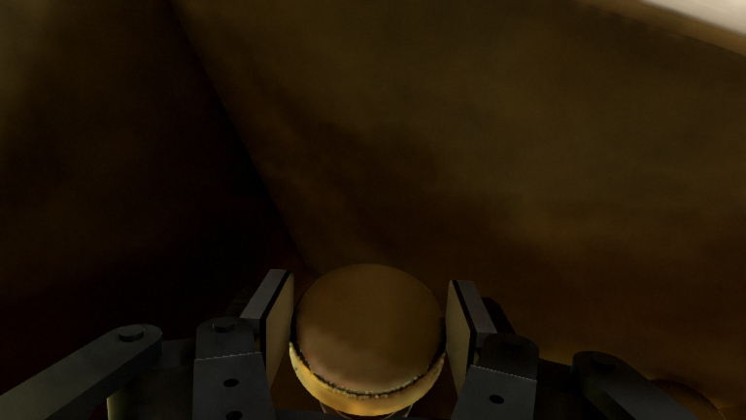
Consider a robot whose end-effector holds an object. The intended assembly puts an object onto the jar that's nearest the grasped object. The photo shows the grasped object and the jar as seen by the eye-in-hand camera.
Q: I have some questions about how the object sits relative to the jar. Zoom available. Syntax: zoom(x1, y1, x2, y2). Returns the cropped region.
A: zoom(290, 170, 540, 420)
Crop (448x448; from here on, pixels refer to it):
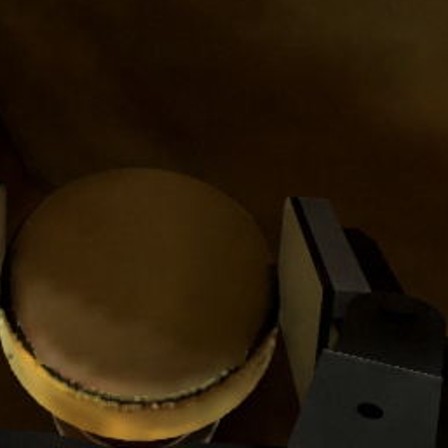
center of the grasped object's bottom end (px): (138, 304)
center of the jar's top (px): (136, 354)
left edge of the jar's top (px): (51, 354)
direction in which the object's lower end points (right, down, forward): [-0.04, 0.72, 0.69]
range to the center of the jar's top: 23.8 cm
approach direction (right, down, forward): [-0.01, 0.51, 0.86]
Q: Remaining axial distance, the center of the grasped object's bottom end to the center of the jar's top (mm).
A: Hard to tell from nearly end-on: about 64 to 89 mm. A side view would settle it.
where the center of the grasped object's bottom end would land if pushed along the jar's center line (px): (138, 382)
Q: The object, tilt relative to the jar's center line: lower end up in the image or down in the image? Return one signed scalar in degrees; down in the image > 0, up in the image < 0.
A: 15
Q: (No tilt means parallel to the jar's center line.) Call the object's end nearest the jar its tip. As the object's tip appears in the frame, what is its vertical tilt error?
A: Tip tilted down
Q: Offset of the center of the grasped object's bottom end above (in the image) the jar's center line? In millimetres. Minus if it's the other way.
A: -7
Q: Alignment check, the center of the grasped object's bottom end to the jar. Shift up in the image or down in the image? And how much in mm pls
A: up, 7 mm
